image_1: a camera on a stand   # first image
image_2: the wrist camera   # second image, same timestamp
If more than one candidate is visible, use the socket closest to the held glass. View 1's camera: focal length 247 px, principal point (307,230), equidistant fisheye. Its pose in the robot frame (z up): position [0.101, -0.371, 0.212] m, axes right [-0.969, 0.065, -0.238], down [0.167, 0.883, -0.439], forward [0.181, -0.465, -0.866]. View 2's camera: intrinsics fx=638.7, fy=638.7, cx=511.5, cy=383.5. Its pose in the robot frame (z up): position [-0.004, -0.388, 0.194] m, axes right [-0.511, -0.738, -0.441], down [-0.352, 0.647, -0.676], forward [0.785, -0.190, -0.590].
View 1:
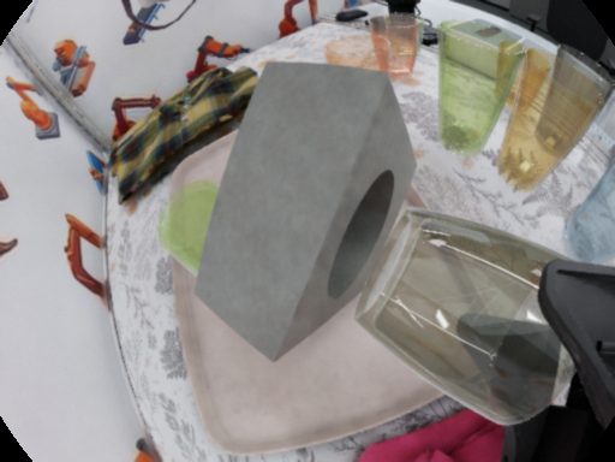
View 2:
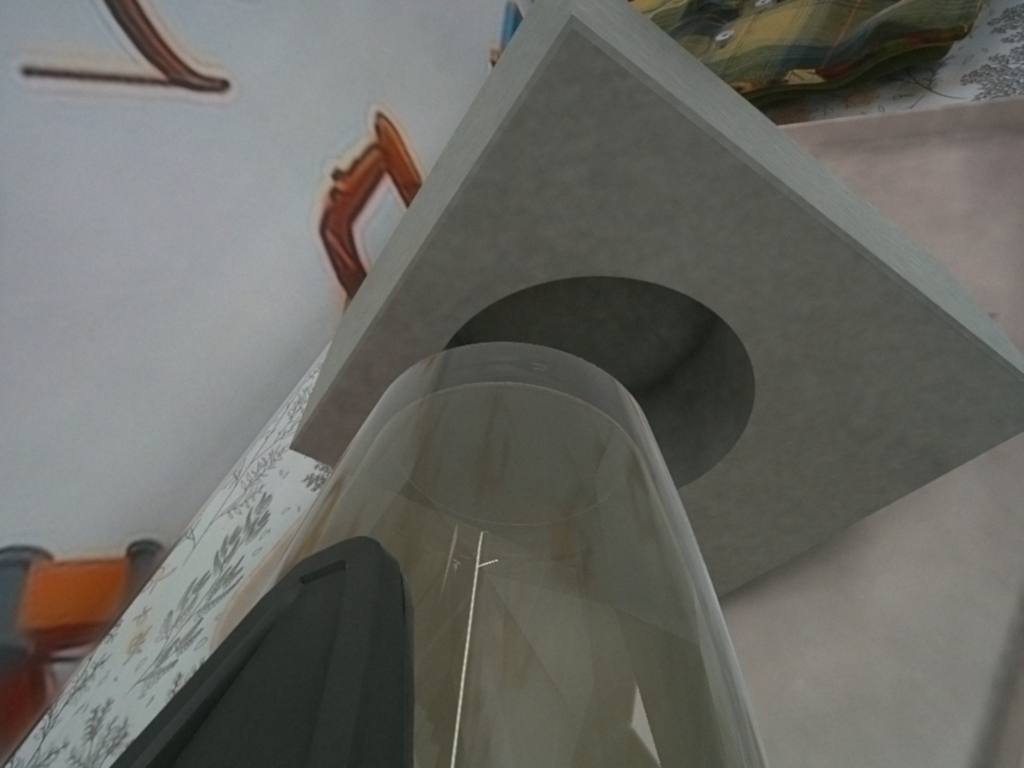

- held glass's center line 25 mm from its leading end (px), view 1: (437,290)
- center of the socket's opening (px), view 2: (588,412)
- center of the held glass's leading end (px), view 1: (385,265)
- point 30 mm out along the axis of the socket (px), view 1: (419,263)
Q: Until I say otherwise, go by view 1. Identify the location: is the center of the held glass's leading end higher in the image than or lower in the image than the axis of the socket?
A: lower
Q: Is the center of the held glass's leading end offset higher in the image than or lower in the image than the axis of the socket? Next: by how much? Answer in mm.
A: 7.5 mm lower
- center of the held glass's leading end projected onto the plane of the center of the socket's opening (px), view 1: (351,248)
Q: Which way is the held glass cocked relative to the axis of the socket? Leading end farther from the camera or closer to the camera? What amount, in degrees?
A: 2° farther
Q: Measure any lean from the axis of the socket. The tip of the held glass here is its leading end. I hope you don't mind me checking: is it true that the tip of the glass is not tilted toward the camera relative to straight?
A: Yes
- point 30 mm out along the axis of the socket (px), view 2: (595,525)
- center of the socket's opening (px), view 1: (365,237)
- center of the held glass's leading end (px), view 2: (510,448)
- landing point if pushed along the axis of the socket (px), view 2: (514,391)
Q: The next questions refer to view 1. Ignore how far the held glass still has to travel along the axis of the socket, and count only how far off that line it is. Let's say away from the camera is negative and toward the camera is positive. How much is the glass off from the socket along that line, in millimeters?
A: +15.6 mm
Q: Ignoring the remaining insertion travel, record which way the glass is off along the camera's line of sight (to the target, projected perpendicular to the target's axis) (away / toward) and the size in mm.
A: Toward, 15.6 mm
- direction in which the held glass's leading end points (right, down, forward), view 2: [0.06, -0.66, 0.75]
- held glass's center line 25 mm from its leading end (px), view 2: (500,558)
